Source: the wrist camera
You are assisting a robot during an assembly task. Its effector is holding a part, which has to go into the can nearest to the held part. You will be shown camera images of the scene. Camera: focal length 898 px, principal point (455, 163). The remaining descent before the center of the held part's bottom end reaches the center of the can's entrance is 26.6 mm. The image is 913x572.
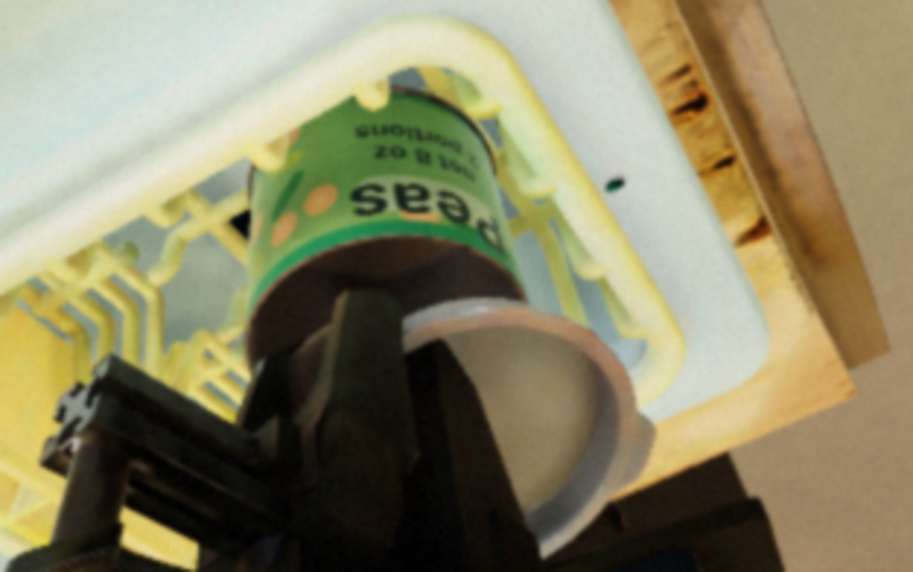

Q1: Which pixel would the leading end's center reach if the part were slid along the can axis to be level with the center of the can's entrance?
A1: (444, 324)
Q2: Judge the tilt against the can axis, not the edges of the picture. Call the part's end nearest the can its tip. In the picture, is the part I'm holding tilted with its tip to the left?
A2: Yes
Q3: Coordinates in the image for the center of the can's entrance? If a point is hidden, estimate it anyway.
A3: (390, 341)
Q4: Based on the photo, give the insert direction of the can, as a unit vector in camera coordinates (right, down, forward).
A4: [-0.14, -0.60, 0.79]
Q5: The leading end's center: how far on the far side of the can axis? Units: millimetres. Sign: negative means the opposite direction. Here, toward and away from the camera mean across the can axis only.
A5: -3
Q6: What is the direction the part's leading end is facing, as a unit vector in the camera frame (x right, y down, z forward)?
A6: [-0.25, -0.40, 0.88]
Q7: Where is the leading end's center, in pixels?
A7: (461, 424)
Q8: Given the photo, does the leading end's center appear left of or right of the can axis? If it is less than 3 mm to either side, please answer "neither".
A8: Right
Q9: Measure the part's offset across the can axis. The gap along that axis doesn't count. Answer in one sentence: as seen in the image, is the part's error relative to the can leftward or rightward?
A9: Its error is rightward.
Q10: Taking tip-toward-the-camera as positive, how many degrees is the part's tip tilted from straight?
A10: -12 degrees
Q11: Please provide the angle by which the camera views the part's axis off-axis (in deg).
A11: 43 deg
